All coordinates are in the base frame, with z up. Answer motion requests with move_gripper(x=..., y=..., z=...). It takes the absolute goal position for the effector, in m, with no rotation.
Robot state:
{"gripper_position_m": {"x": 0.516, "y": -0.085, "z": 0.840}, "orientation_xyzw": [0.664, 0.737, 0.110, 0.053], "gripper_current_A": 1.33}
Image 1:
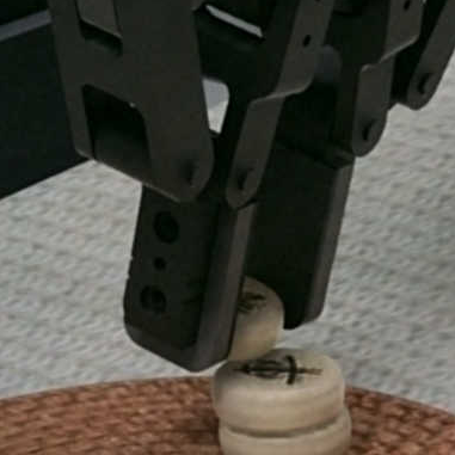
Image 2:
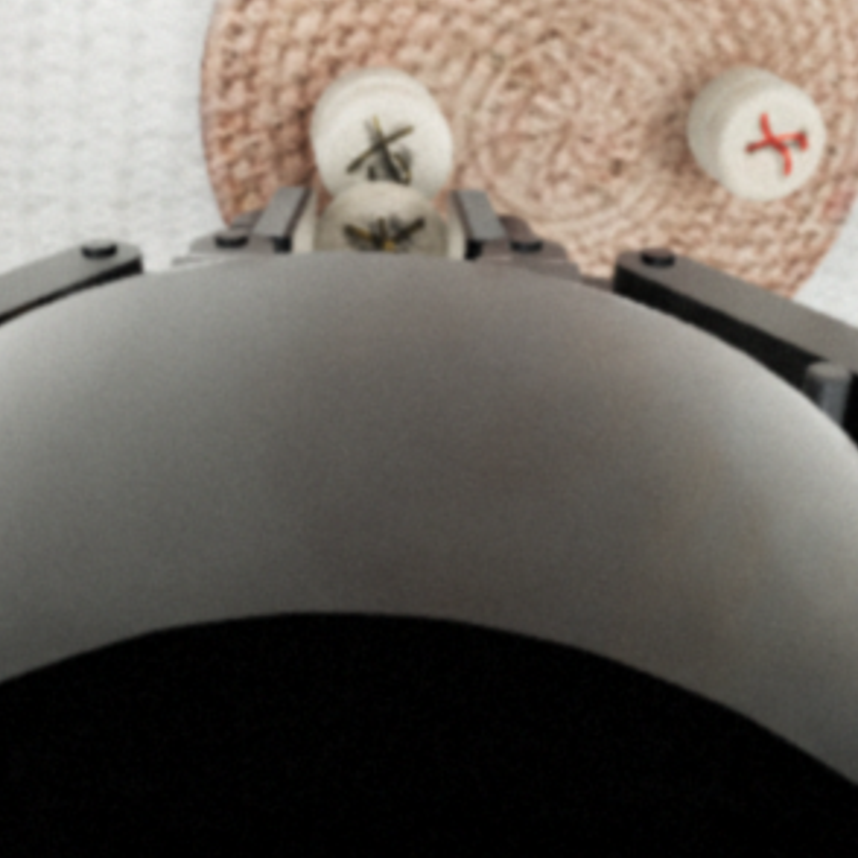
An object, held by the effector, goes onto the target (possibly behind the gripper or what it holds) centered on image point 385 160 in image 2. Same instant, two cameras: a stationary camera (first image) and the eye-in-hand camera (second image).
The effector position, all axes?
{"x": 0.516, "y": -0.085, "z": 0.840}
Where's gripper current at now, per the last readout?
1.33 A
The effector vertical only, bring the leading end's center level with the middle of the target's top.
move_gripper(x=0.516, y=-0.085, z=0.836)
